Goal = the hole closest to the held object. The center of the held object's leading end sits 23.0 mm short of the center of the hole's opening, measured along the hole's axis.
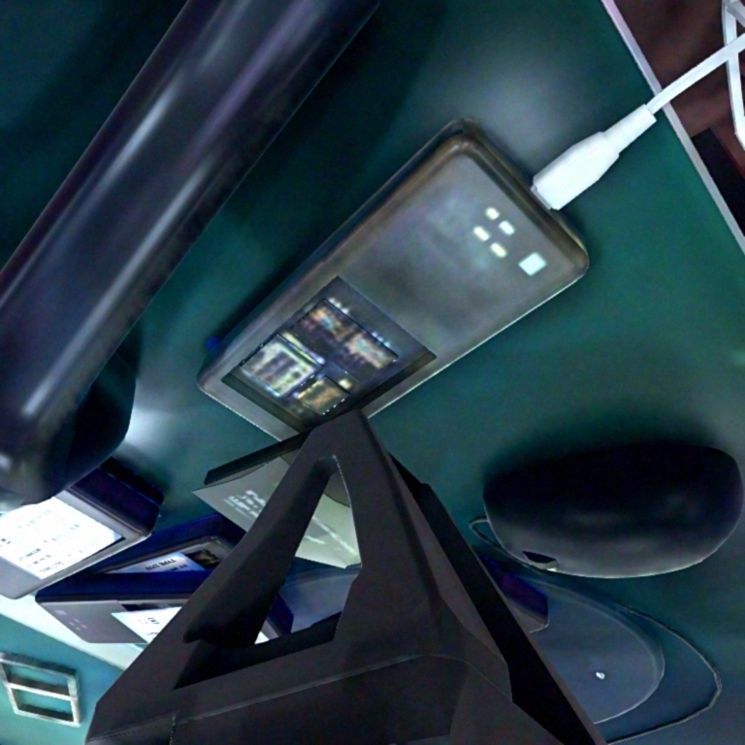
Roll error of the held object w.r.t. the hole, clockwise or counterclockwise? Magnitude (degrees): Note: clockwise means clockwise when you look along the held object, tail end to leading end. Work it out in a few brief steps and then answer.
Across its leading end, its midline runs from (272, 442) to (350, 507)
Matched to the hole, that would run from (264, 447) to (358, 504)
So it's rolled about 11° clockwise
So: Clockwise, 11°
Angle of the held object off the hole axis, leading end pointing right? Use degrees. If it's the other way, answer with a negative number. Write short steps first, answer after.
Leading end at (313, 476)
10 mm back along its center line: (305, 507)
If it were straight, that would be at (306, 506)
The difference has a component of 0.1 px left
At about 3.7 px/mm, that's 0.1 / 3.7 = 0.0 mm
Its tail end leans asin(0.0 / 10) = 0° that way
So: 0
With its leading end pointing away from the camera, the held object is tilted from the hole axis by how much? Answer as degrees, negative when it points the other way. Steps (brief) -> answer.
If it were straight, the held object would be seen about 54° from end-on
It's seen about 56° from end-on
Its tail end leans 56 - 54 = 2° farther from the camera, so its leading end points closer to the camera
So: -2
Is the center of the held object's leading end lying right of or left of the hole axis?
Right
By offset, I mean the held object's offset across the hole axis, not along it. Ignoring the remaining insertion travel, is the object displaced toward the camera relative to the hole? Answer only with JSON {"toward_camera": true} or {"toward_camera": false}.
{"toward_camera": false}
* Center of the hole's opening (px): (323, 369)
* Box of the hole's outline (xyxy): [218, 274, 439, 442]
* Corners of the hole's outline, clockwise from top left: (218, 380), (337, 274), (439, 357), (312, 442)
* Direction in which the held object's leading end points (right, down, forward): [0.13, -0.70, 0.70]
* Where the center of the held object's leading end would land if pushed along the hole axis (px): (327, 416)
